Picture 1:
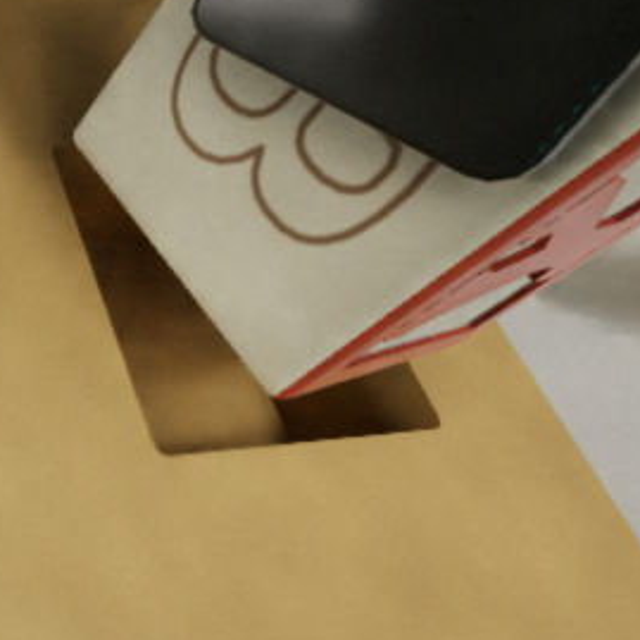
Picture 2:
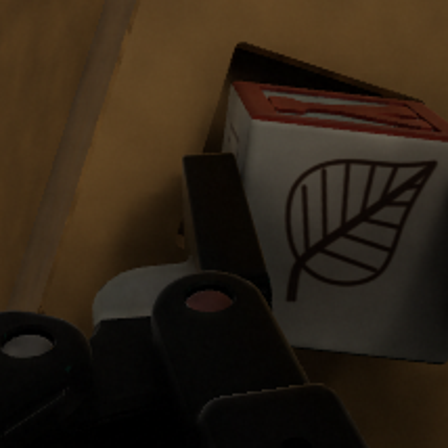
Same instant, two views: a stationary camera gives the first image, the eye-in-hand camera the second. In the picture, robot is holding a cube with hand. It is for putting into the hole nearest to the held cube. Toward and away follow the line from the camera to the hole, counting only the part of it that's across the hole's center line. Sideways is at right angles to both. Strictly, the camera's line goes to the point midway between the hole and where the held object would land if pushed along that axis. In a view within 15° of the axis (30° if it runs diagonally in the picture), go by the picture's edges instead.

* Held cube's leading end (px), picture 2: (314, 186)
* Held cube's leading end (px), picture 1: (258, 243)
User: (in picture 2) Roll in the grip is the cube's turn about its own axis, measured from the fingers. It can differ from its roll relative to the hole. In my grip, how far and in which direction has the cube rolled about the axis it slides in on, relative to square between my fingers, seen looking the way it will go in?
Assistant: 9° clockwise
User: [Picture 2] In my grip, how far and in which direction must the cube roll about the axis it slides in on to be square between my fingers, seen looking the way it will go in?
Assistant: 9° counterclockwise
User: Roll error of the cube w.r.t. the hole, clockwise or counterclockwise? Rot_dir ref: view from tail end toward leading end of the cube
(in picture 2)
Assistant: Counterclockwise
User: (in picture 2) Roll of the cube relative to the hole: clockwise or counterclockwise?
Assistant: Counterclockwise
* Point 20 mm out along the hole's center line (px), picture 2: (346, 189)
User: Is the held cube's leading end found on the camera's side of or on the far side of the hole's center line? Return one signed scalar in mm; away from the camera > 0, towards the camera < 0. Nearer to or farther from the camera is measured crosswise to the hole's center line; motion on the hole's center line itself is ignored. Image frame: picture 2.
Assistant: +0.9
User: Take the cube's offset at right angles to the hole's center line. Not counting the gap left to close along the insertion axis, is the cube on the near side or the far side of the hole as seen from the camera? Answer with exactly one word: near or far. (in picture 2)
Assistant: far
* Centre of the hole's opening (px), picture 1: (238, 280)
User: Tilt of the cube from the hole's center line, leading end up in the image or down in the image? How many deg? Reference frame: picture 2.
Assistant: Up, 9°
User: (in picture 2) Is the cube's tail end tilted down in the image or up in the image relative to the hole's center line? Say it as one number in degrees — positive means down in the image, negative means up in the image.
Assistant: +9
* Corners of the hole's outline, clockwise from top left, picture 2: (236, 39), (427, 102), (369, 303), (173, 245)
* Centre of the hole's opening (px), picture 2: (303, 172)
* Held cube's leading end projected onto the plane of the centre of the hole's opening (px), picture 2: (305, 182)
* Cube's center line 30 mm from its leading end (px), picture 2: (351, 242)
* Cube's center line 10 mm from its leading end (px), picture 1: (338, 166)
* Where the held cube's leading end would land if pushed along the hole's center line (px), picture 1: (226, 268)
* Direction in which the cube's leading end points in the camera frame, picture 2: [-0.02, -0.05, 1.00]
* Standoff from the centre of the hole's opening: 4.7 mm
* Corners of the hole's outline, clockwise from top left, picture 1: (47, 144), (294, 158), (446, 428), (157, 457)
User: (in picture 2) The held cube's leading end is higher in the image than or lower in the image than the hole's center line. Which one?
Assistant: Lower
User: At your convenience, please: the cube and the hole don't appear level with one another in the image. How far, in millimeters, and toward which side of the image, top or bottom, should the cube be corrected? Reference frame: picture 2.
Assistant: Toward the top, 1.4 mm
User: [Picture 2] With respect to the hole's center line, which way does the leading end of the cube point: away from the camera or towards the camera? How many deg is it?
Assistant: Away, 6°
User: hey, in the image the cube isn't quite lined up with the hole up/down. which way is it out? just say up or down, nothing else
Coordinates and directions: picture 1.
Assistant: up
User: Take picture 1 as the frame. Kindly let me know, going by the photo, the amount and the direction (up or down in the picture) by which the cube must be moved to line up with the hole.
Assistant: Down, 1.6 mm
